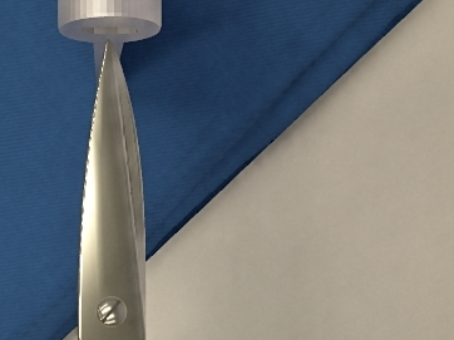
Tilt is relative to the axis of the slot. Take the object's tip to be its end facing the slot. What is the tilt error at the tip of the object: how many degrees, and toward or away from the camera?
6° away from the camera
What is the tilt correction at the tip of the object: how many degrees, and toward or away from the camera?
6° toward the camera
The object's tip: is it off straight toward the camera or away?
Away, by 6°.
